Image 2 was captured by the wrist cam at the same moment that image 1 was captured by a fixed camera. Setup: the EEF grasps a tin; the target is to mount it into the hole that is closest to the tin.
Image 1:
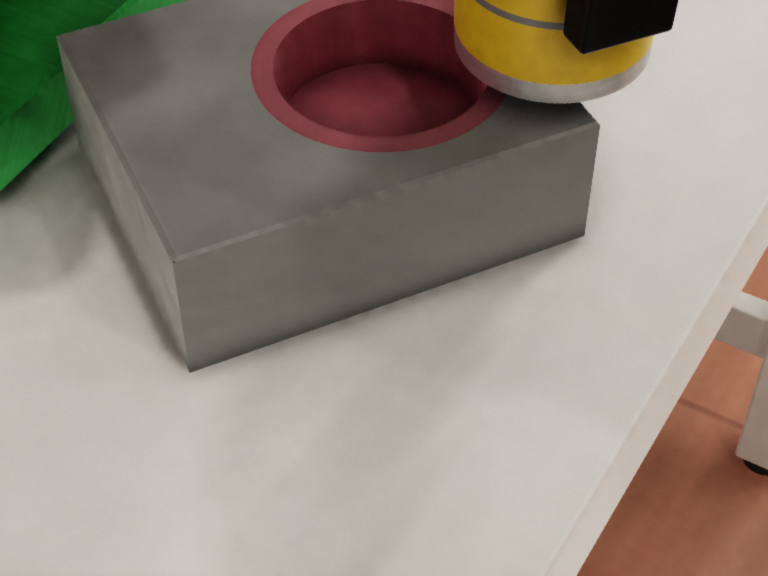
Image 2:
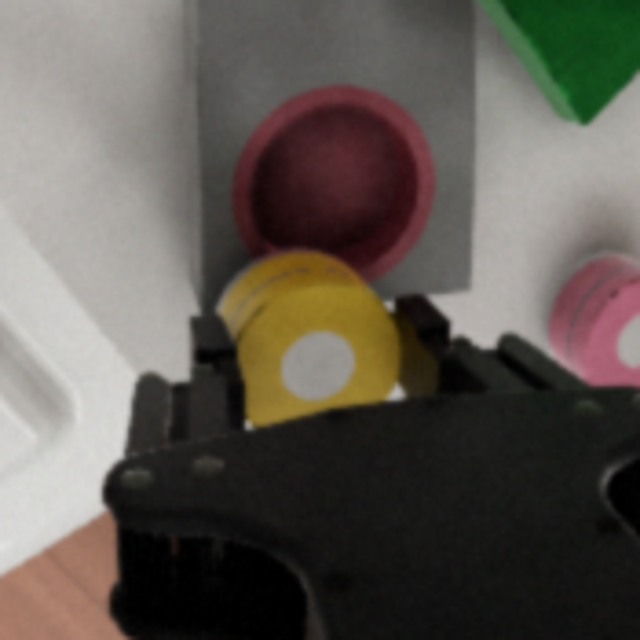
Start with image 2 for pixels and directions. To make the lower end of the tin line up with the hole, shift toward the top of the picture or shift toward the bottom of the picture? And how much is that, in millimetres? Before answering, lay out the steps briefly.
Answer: Leading end at (292, 322), hole at (336, 191)
Gap along the axis ≈ 3.7 mm
Pushed straight in, it lands at (288, 317)
Its miss has a component of 124.4 px toward the bottom of the picture
Scale that way ≈ 4.0 px/mm
Offset = 124.4 / 4.0 = 31.1 mm
So: Up, 31.1 mm
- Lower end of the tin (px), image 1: (552, 40)
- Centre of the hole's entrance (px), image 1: (381, 64)
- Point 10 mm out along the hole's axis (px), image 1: (381, 22)
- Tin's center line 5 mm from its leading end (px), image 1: (554, 19)
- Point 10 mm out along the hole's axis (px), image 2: (347, 200)
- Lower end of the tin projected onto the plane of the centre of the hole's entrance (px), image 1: (550, 56)
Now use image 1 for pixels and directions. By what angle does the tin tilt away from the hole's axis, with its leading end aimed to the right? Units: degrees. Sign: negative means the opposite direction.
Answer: 0
